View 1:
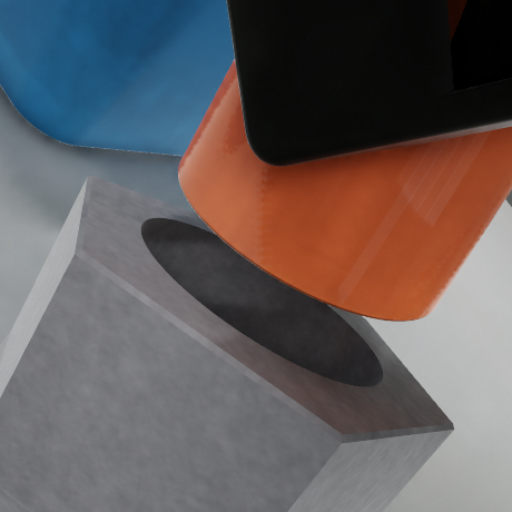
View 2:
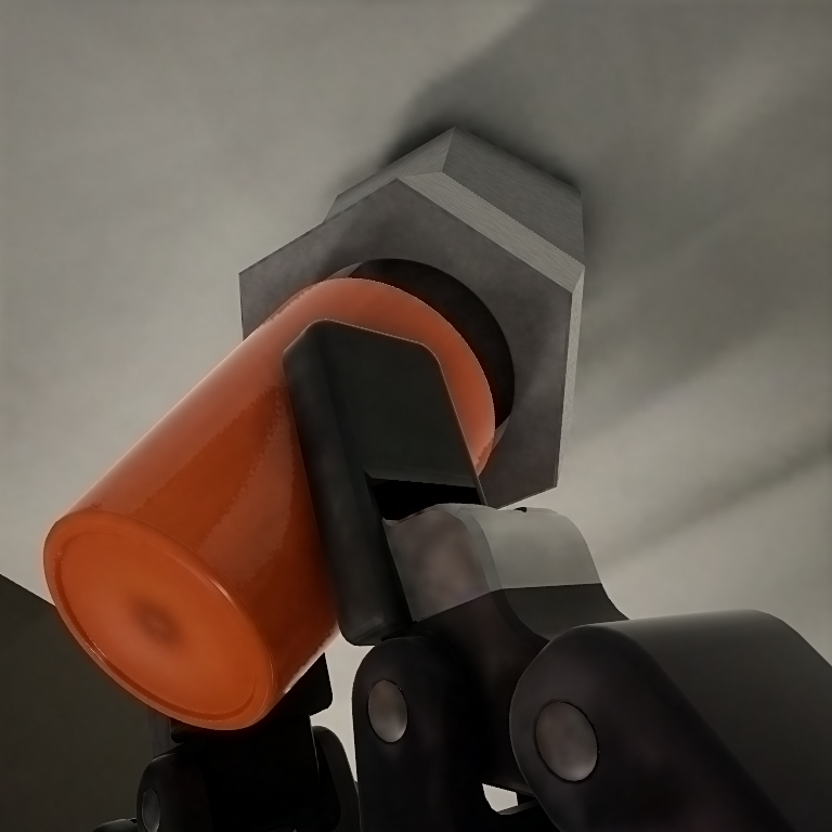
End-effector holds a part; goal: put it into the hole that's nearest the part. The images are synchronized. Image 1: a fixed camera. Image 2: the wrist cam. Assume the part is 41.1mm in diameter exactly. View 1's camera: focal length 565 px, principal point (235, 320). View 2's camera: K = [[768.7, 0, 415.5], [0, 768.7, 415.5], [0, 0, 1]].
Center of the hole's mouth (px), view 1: (266, 294)
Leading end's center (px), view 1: (311, 226)
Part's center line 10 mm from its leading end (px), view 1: (347, 164)
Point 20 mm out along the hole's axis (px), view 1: (343, 178)
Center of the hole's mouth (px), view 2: (394, 379)
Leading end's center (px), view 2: (373, 400)
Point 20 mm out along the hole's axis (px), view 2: (356, 416)
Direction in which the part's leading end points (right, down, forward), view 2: [0.41, -0.48, 0.78]
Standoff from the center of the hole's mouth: 12.1 mm
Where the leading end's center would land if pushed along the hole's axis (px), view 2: (395, 379)
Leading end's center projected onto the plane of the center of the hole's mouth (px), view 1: (266, 294)
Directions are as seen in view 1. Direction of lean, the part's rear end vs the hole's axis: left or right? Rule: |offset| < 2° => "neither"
Left
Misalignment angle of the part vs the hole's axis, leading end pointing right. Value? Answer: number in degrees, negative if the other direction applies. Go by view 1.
3
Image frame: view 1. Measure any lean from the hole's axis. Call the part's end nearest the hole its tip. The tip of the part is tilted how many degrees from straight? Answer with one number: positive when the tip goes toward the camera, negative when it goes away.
-14°
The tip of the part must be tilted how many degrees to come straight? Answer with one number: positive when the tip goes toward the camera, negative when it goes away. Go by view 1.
+14°
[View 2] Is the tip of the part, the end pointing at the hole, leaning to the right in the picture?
Yes
